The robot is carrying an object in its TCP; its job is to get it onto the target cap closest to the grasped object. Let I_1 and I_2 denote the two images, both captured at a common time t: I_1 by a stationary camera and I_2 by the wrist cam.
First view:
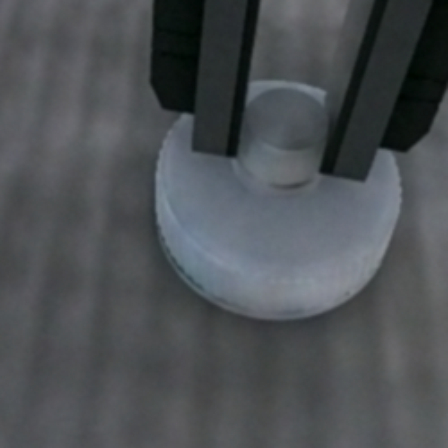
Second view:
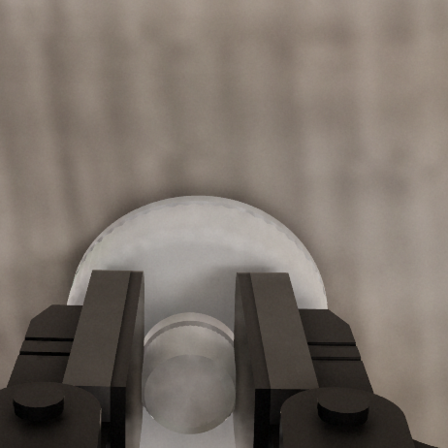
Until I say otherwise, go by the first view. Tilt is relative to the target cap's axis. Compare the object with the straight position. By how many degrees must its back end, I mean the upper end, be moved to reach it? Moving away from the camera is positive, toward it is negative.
-2°
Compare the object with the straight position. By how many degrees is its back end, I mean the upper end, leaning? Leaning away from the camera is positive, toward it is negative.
+2°
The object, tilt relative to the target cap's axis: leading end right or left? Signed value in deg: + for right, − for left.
-1
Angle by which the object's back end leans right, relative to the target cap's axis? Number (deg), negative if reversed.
1
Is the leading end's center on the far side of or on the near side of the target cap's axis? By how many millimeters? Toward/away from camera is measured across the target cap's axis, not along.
0 mm
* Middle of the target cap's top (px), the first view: [281, 168]
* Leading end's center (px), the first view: [278, 162]
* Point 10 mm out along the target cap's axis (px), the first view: [289, 128]
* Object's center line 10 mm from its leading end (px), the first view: [287, 120]
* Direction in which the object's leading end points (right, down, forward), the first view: [-0.13, 0.66, 0.74]
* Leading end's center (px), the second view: [190, 357]
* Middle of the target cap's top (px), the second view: [195, 354]
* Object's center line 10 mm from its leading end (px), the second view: [189, 394]
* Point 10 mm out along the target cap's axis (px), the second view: [193, 392]
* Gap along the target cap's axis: 1 mm
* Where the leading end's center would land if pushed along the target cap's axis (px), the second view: [190, 353]
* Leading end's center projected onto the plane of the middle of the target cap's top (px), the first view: [277, 166]
